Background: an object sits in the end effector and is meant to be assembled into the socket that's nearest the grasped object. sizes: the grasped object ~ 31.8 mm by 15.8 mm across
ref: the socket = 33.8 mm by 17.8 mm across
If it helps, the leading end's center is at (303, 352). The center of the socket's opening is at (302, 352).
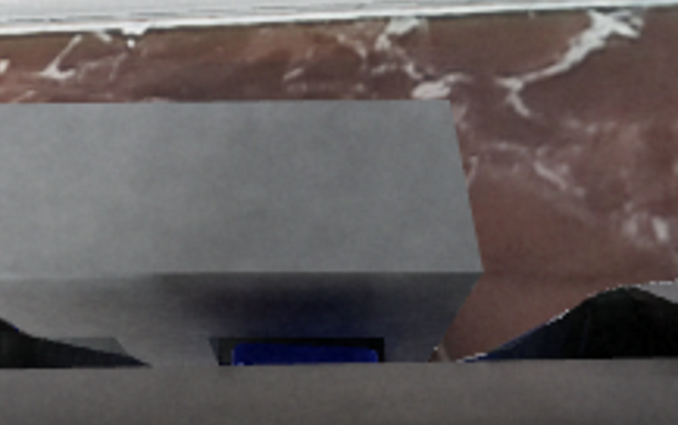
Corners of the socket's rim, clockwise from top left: (207, 337), (398, 337), (386, 365), (218, 364)
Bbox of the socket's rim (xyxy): [207, 337, 398, 365]
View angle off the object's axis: 74°
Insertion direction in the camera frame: [0.01, -0.82, 0.57]
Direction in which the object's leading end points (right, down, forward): [0.00, -0.82, 0.57]
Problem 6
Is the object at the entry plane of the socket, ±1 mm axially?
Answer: Yes
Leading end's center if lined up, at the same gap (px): (302, 355)
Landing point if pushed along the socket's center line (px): (303, 349)
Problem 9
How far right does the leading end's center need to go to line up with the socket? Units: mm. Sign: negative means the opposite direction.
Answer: -0.3
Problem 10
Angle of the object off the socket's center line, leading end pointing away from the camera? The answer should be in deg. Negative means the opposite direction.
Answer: 0
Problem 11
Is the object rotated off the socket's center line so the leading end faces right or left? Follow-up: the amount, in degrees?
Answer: 0°
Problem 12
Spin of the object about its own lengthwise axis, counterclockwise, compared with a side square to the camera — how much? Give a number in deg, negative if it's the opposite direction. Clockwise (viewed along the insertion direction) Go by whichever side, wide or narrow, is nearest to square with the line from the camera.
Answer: -10
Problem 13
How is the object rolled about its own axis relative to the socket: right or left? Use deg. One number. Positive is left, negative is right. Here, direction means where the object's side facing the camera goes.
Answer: -9
